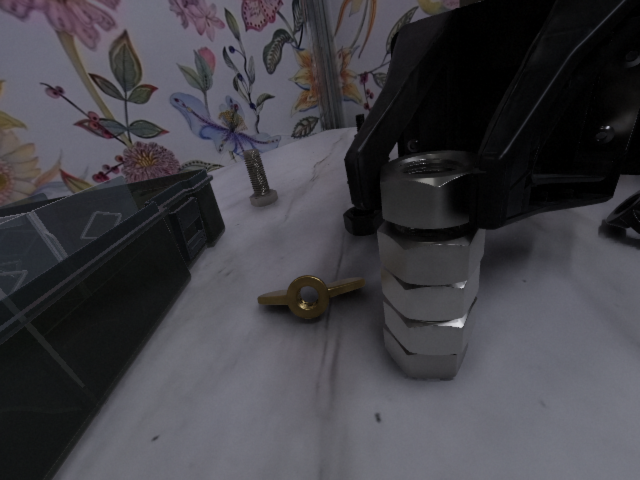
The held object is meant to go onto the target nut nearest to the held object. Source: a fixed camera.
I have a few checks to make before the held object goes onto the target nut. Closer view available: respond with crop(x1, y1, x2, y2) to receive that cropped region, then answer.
crop(360, 80, 550, 270)
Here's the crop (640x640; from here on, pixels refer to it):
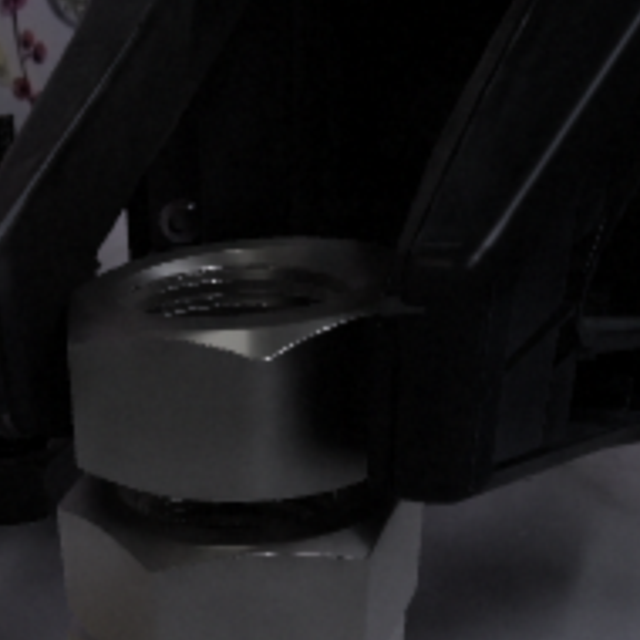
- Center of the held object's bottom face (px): (236, 435)
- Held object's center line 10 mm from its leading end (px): (237, 307)
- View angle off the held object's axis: 66.0°
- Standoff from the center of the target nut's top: 3 mm
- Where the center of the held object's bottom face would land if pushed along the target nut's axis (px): (237, 467)

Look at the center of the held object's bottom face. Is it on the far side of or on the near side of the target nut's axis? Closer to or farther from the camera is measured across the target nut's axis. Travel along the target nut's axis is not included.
Far side

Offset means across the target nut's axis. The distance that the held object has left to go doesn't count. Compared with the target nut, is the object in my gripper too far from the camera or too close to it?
It's too far from the camera.
